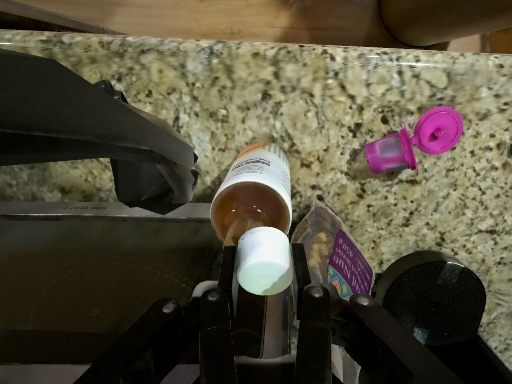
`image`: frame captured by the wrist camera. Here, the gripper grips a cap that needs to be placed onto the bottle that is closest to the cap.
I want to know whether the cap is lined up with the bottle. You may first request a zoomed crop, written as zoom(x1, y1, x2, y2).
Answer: zoom(180, 150, 320, 290)
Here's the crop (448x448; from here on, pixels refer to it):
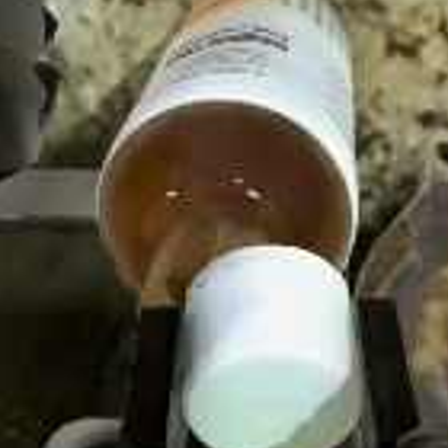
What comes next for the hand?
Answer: Swing the cap's rear end 6.3 degrees left and 17.5 degrees towards the camera, pivoting on its leading end. Move the cap 11.7 mm left and 11.1 mm away from the camera. Then push it straight on.
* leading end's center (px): [267, 306]
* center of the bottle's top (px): [201, 323]
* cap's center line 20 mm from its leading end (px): [268, 392]
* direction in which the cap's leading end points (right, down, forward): [0.01, -0.60, 0.80]
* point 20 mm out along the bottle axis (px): [188, 378]
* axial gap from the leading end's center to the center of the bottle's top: 9.0 mm
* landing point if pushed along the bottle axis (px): [269, 283]
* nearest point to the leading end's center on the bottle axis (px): [195, 347]
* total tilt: 18.5 degrees
